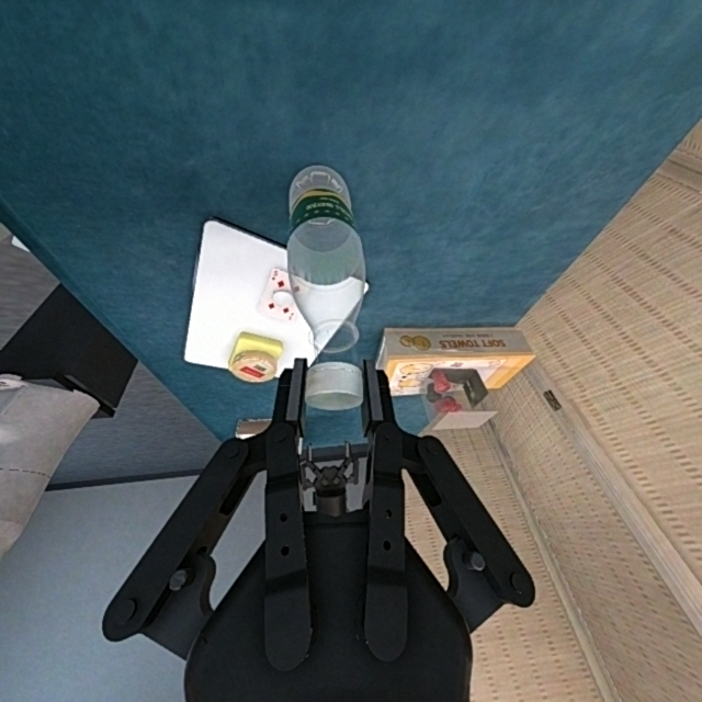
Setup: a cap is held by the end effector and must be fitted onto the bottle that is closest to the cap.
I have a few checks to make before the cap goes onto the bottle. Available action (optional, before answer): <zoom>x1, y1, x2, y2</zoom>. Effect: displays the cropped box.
<zoom>270, 320, 380, 430</zoom>
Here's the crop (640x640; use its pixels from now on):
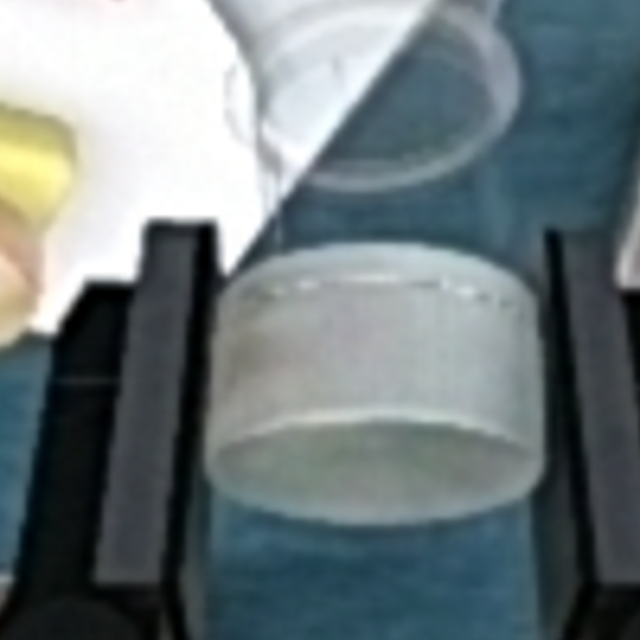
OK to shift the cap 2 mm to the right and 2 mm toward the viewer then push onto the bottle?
Not yet. Tilt the cap's rear end 6 degrees to the right and 8 degrees toward the viewer, pivoting on its leading end. Then make that move, and push it straight on.
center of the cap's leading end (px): [378, 312]
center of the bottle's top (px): [387, 235]
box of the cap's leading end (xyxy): [218, 241, 535, 370]
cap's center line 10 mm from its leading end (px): [376, 410]
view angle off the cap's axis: 66 degrees
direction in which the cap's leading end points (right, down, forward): [-0.02, -0.87, 0.48]
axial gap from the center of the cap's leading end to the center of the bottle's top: 7 mm
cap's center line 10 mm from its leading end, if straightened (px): [387, 403]
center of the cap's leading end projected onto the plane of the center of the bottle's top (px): [371, 248]
